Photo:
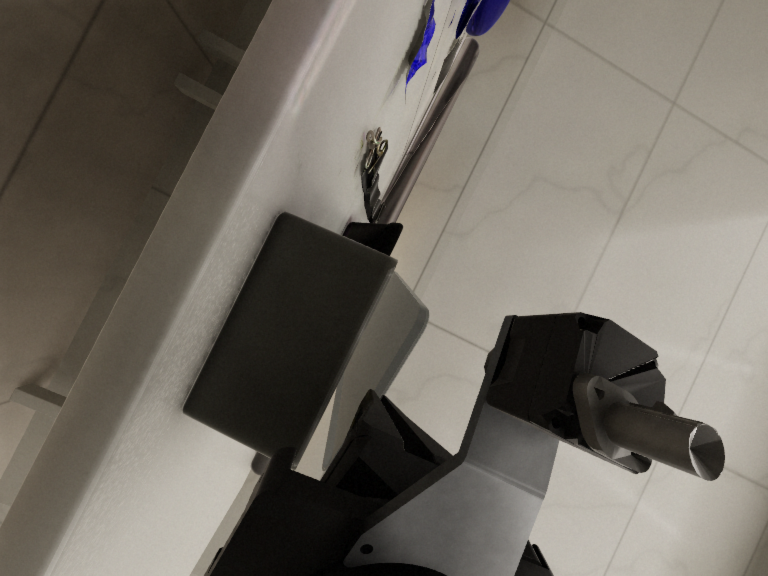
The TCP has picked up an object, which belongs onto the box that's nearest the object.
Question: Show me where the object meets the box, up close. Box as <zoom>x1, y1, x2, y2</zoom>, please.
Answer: <zoom>110, 136, 550, 576</zoom>
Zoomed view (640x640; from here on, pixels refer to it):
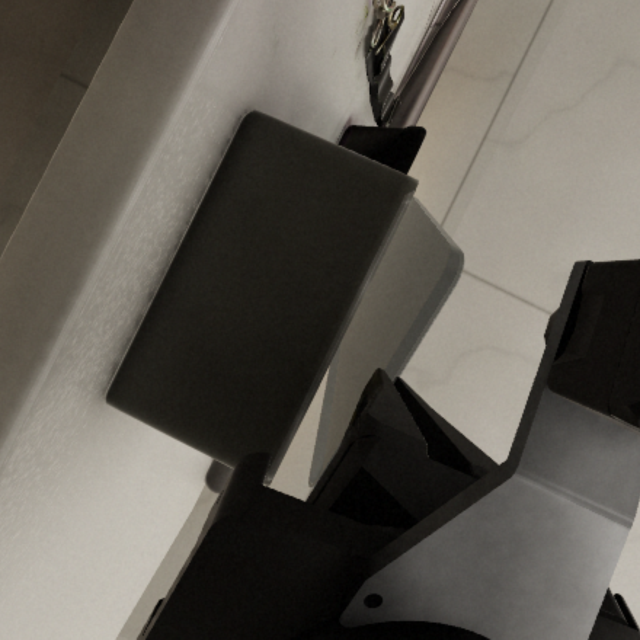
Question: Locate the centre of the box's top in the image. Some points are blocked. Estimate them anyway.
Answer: (353, 285)
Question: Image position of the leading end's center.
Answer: (373, 296)
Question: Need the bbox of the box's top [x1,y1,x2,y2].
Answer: [261, 176, 423, 503]
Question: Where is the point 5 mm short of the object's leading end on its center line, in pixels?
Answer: (379, 299)
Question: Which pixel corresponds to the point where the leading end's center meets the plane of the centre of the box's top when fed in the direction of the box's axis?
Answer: (351, 285)
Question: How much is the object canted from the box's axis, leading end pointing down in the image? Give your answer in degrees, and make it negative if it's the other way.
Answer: -1
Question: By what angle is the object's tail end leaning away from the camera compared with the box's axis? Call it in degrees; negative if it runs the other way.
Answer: 5
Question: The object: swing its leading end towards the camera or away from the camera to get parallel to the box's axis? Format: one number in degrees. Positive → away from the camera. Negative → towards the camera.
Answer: 5
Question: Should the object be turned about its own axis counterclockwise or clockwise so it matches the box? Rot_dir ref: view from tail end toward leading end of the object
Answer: clockwise
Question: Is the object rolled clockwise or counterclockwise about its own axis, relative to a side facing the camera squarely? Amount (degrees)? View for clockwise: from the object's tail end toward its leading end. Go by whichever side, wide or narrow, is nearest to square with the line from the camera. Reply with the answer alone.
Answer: counterclockwise, 20°
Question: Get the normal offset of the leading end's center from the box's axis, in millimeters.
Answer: 28.0 mm
